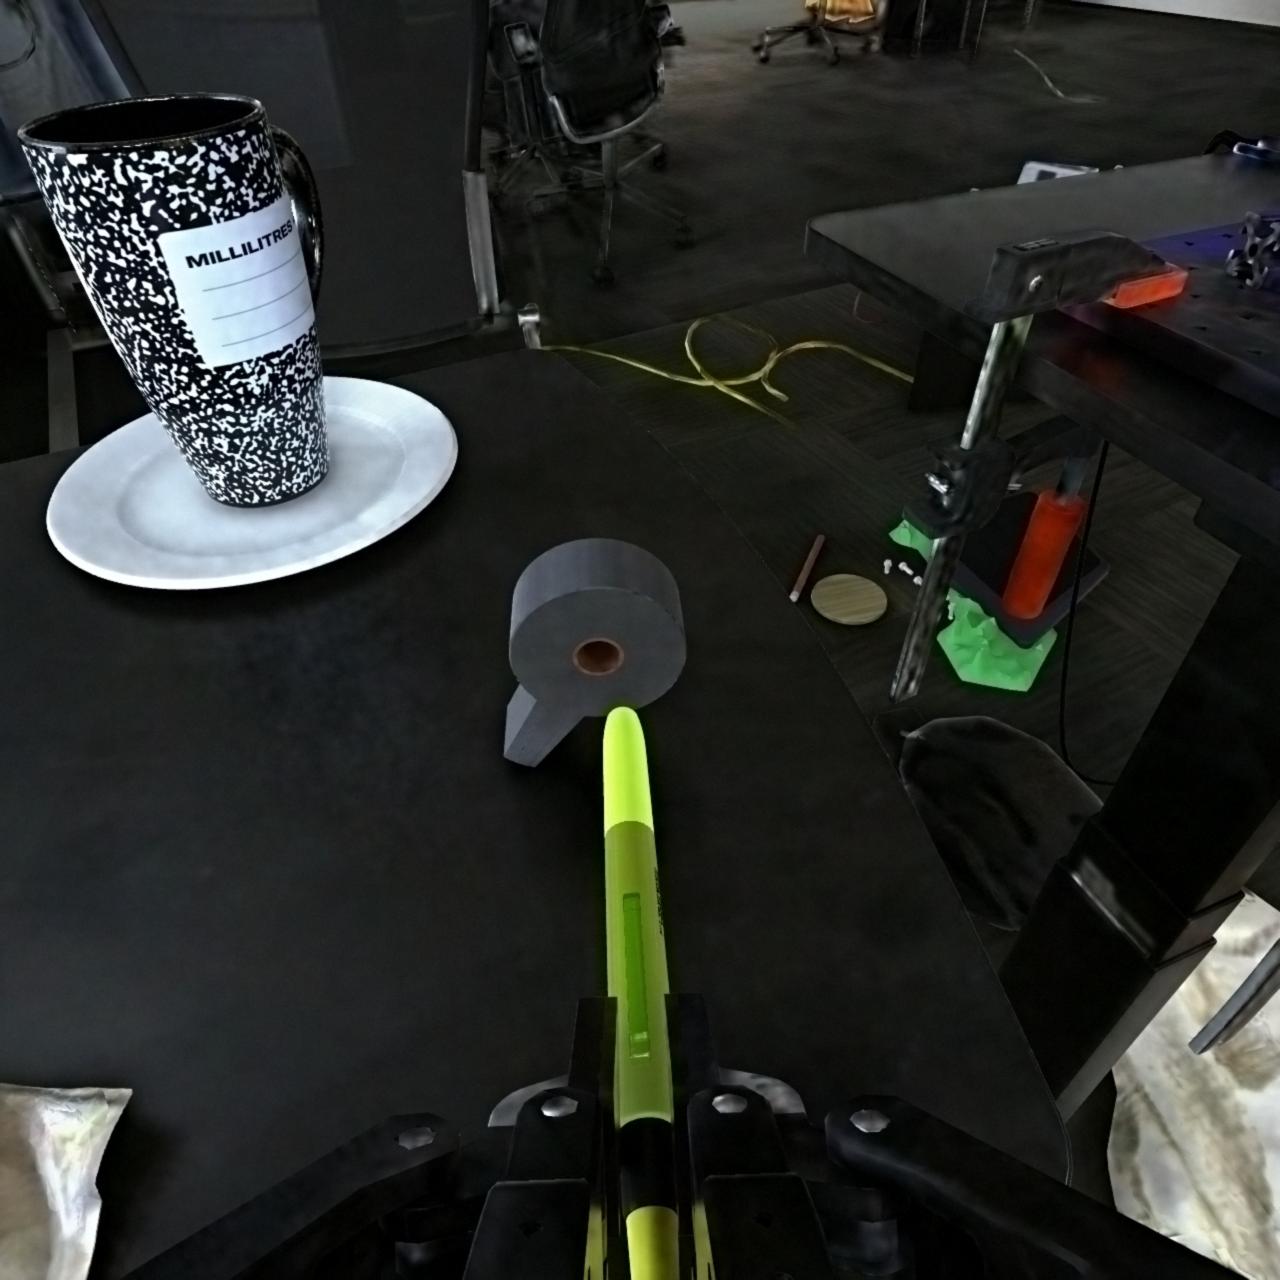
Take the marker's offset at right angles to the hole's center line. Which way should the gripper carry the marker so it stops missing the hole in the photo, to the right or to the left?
It should carry it to the left.

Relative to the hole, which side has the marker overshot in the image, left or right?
Right

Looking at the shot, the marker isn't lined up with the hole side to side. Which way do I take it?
Left

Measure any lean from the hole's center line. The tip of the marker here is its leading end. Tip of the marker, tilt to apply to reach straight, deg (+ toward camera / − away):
11°

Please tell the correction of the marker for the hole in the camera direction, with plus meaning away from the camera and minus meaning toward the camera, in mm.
-9.8 mm

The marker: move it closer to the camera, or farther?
Closer

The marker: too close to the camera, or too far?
Too far
